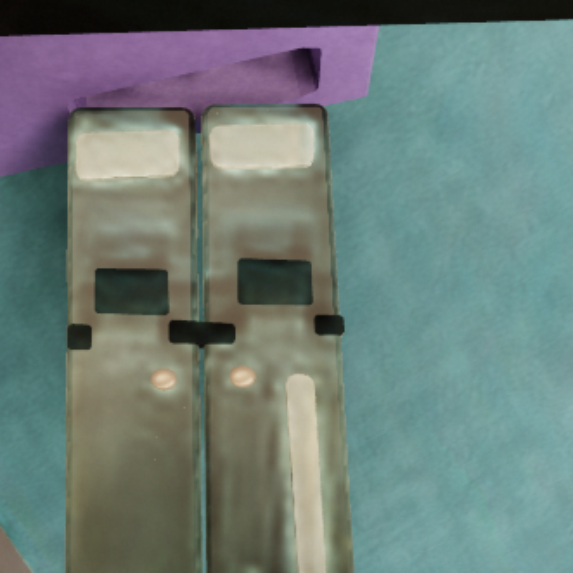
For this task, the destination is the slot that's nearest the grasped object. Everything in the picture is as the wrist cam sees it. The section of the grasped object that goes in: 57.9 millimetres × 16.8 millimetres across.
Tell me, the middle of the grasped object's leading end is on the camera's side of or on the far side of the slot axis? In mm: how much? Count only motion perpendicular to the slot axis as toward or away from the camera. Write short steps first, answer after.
Leading end at (197, 121), slot at (196, 97)
Gap along the axis ≈ 8.0 mm
Pushed straight in, it lands at (192, 91)
Its miss has a component of 6.9 px towards the camera
Scale that way ≈ 2.77 px/mm
Offset = 6.9 / 2.77 = 2.5 mm
Answer: camera's side, 2.5 mm
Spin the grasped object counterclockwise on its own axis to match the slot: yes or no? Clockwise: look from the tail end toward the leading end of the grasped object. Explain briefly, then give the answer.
Across its leading end, its midline runs from (75, 124) to (321, 119)
Matched to the slot, that would run from (77, 131) to (322, 112)
So it's rolled about 5° clockwise
Answer: yes
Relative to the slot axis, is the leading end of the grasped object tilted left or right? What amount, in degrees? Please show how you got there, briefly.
Leading end at (197, 121)
50 mm back along its center line: (200, 329)
If it were straight, that would be at (236, 326)
The difference has a component of 35.6 px left
At about 4.59 px/mm, that's 35.6 / 4.59 = 7.8 mm
Its tail end leans asin(7.8 / 50) = 9° that way, so its leading end points right
Answer: right, 9 degrees
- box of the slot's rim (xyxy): [64, 43, 322, 145]
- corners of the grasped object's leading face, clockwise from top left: (69, 103), (325, 98), (316, 138), (80, 143)
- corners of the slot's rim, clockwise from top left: (64, 101), (322, 43), (318, 93), (83, 145)
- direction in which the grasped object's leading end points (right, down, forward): [-0.01, -0.98, 0.17]
